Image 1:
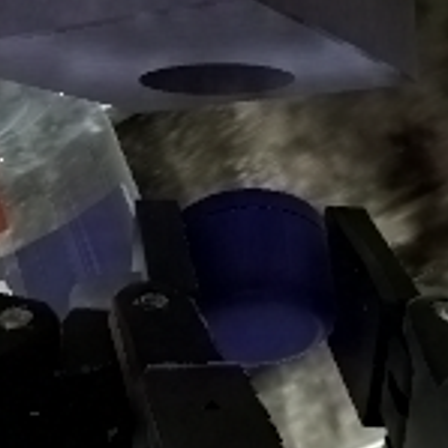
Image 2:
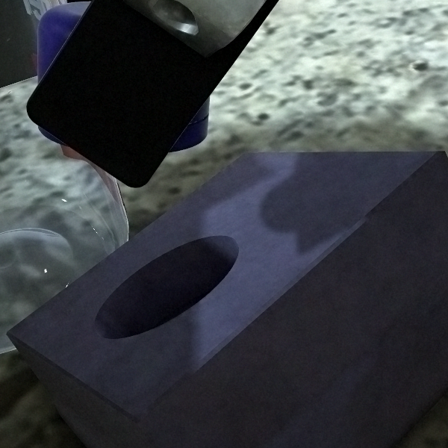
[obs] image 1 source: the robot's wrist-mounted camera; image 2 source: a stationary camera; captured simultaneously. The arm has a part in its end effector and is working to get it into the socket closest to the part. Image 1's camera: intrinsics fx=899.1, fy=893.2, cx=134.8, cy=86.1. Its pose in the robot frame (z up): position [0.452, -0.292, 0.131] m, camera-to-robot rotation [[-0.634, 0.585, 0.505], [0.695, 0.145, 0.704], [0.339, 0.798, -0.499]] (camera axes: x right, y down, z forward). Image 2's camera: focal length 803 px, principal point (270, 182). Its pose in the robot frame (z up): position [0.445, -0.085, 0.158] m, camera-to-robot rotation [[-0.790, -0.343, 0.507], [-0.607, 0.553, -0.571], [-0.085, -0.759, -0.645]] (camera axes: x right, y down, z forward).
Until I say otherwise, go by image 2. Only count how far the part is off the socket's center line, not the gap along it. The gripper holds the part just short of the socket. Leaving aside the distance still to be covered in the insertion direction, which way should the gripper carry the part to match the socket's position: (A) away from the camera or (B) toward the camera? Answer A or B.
A

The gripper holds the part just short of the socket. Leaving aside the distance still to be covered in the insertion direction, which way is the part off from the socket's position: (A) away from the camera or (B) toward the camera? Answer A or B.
B

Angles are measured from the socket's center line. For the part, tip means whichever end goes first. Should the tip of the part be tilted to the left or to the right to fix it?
The tip should be tilted to the right.

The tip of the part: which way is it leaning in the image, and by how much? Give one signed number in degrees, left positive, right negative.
31.0°

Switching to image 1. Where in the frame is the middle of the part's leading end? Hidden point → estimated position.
(246, 234)

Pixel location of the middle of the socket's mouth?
(216, 80)

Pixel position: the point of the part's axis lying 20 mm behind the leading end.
(254, 330)

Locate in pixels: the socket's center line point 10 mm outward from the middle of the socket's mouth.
(217, 128)

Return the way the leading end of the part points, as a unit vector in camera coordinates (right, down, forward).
[0.01, -0.72, 0.69]

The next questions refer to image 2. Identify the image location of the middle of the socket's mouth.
(166, 284)

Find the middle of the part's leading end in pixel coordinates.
(124, 129)

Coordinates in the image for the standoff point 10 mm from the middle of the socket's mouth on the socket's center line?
(140, 242)

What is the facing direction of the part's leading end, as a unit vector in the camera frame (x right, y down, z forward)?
[-0.09, 0.94, 0.33]

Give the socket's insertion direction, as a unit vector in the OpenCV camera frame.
[0.45, 0.83, 0.32]

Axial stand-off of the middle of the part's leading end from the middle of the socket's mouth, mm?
32 mm

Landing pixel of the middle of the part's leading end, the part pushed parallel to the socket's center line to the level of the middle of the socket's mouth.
(210, 272)

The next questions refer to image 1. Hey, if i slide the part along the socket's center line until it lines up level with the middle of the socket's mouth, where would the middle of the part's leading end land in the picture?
(243, 70)

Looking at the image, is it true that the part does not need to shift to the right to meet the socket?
Yes

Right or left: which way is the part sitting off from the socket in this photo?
right
